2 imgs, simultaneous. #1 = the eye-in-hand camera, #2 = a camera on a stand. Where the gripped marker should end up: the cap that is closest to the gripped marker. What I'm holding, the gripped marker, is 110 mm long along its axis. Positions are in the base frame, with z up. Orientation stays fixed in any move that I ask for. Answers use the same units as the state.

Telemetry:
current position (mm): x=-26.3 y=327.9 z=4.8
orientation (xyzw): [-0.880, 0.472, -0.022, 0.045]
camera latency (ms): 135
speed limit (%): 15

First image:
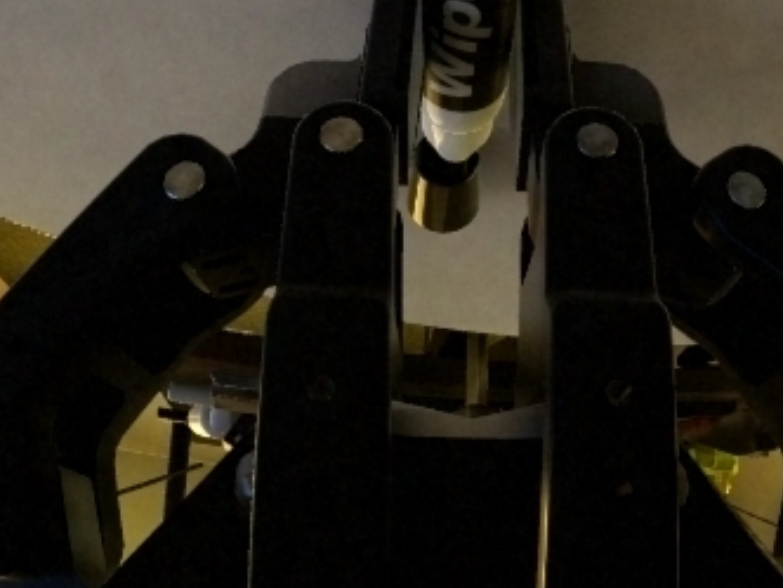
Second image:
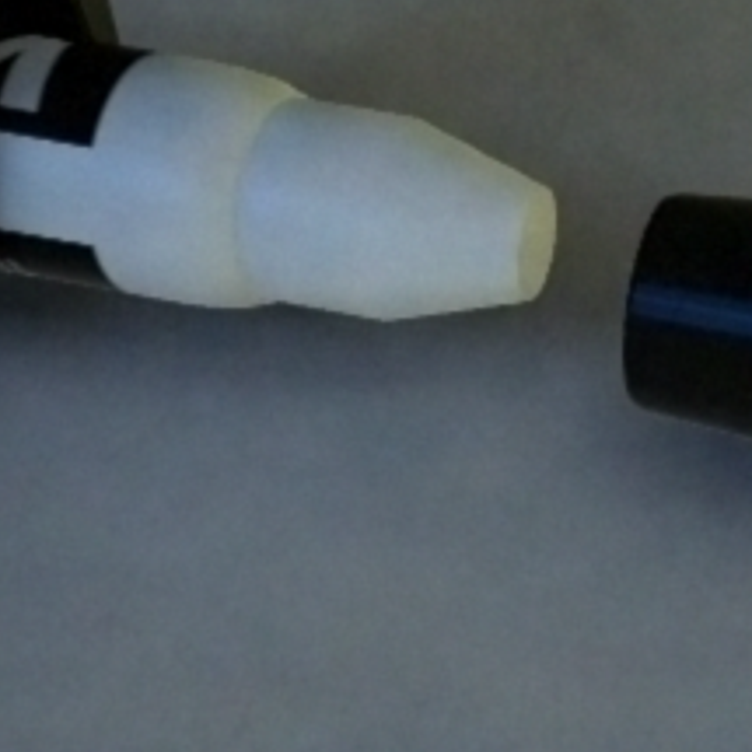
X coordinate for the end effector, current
-26.3
